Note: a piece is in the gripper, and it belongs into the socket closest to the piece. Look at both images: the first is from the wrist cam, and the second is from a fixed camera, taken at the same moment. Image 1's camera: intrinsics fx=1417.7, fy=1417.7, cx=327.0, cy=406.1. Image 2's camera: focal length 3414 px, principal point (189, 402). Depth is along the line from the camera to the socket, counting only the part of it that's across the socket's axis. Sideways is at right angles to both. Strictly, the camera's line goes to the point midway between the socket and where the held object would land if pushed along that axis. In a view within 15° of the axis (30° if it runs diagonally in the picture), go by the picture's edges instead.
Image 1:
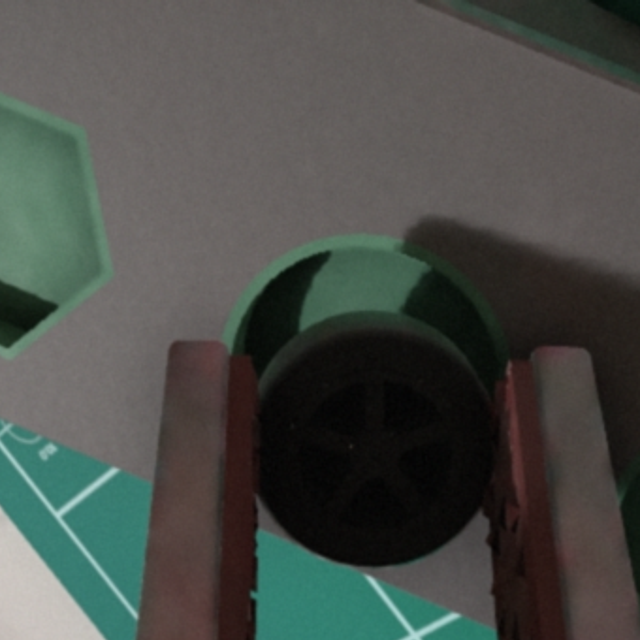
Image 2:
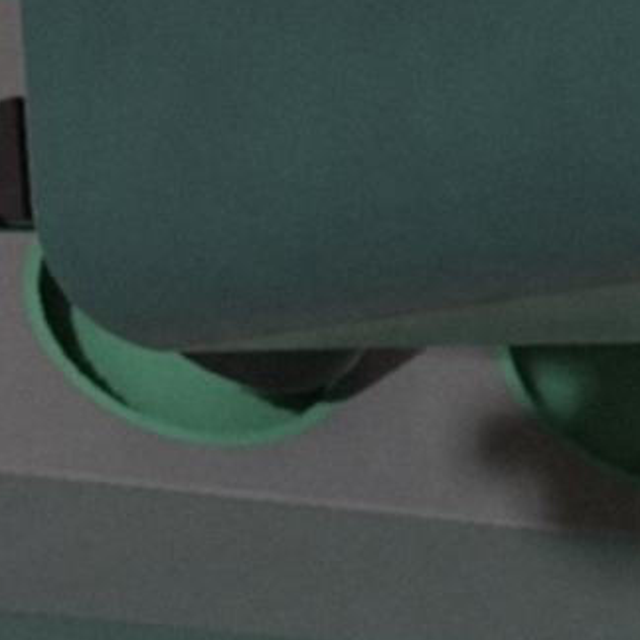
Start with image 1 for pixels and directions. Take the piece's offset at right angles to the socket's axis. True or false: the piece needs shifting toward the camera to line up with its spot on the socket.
True
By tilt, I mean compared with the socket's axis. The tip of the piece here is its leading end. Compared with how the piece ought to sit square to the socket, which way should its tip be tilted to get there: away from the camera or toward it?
Toward it
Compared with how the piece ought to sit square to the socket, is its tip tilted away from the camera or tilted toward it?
Away from the camera
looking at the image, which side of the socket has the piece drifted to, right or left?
right
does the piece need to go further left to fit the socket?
yes
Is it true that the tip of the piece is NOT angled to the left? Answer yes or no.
no
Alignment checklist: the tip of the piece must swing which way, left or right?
right
